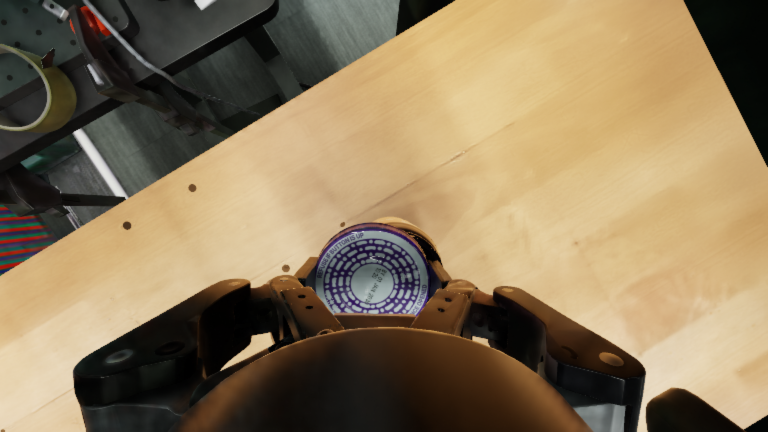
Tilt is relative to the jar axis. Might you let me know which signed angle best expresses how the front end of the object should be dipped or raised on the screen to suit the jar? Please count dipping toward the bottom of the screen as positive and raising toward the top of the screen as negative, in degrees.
+10°

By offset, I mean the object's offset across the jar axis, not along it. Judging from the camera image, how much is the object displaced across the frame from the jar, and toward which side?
16.2 mm toward the left

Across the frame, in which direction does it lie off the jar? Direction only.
left

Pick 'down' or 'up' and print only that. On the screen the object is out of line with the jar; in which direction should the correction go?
down

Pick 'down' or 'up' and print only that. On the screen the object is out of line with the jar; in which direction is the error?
up

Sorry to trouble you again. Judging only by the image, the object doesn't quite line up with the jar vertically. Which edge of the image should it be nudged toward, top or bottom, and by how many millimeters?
Bottom, 5.6 mm
